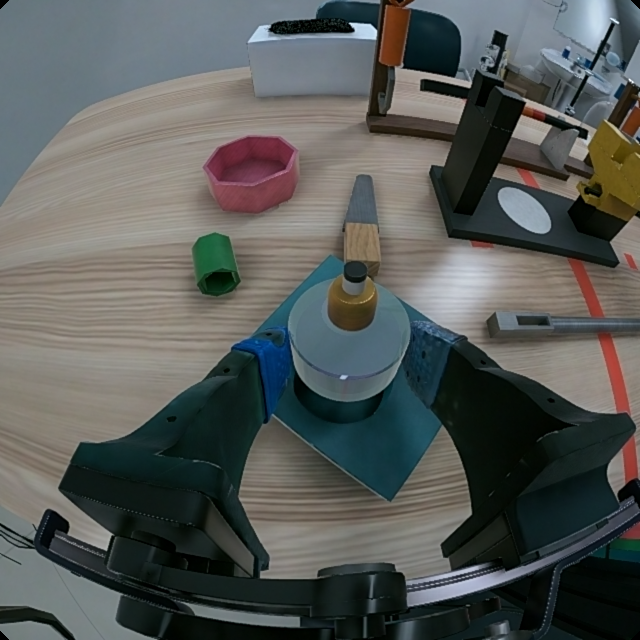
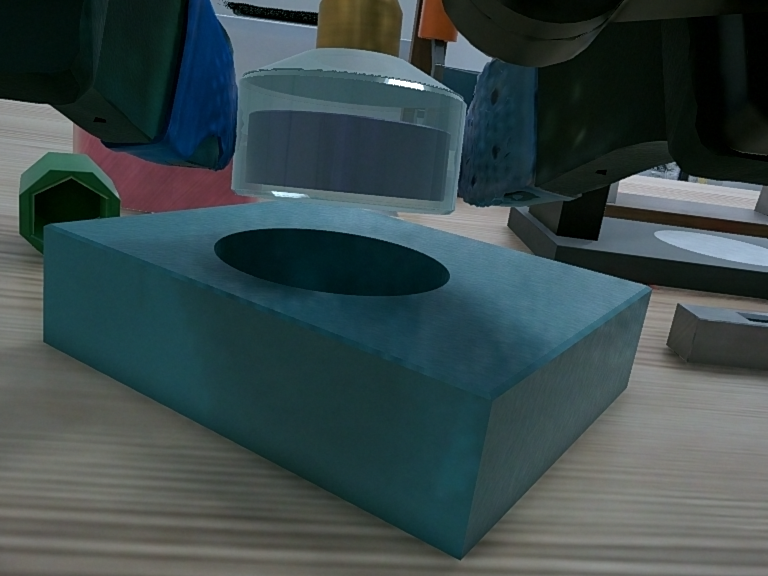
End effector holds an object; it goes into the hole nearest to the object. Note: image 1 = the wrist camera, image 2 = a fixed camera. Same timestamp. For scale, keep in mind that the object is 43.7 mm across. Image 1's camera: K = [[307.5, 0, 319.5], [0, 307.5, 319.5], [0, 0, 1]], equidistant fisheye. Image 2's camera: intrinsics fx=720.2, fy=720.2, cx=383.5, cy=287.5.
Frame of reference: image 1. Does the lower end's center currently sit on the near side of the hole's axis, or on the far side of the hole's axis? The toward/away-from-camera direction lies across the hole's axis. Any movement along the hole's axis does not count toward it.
Far side

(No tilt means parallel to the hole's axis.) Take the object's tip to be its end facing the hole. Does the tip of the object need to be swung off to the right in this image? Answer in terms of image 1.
No.

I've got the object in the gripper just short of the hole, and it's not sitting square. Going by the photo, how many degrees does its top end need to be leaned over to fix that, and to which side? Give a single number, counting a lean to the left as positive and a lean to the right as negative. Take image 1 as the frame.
-4°

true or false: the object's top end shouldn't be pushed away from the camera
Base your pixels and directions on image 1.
true
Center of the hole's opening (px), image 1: [342, 371]
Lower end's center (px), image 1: [346, 352]
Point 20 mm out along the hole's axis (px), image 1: [347, 356]
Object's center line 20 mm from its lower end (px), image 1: [349, 324]
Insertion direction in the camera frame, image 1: [-0.01, 0.44, 0.90]
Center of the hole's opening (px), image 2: [333, 257]
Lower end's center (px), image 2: [343, 204]
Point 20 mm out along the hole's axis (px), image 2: [346, 154]
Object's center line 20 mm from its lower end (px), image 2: [353, 100]
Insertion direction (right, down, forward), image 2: [-0.14, 0.95, 0.29]
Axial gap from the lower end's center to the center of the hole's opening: 9.6 mm
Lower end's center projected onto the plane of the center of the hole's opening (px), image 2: [338, 251]
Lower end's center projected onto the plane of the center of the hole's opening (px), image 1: [344, 359]
